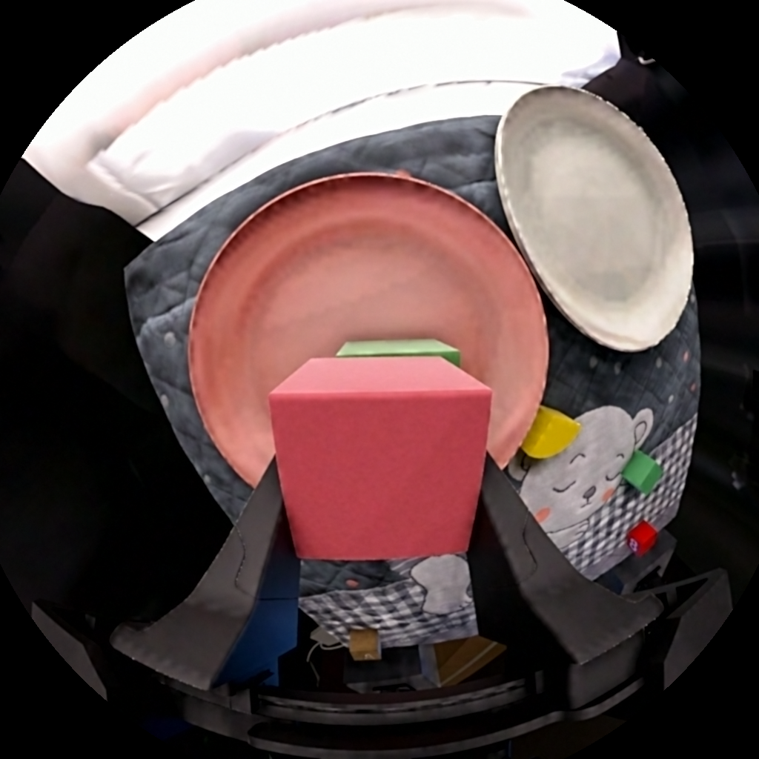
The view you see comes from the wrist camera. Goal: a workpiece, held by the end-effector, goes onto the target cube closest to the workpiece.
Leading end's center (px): (376, 419)
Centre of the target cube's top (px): (400, 413)
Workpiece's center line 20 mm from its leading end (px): (378, 440)
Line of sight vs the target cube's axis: 21°
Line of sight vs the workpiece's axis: 21°
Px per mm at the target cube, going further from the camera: 2.3
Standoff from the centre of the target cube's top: 3 mm
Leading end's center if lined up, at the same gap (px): (401, 416)
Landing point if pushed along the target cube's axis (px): (376, 416)
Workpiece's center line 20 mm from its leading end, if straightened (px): (378, 441)

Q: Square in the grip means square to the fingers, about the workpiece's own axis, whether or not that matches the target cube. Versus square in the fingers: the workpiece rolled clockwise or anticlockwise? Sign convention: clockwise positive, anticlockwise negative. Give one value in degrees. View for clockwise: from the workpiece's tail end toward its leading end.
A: 1

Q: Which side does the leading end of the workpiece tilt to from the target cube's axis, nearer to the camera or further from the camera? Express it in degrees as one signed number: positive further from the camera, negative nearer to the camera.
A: 0

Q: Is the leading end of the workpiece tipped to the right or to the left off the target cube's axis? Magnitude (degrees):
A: 0°

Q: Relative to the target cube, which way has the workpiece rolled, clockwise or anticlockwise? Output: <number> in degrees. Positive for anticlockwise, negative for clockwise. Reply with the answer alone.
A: -1
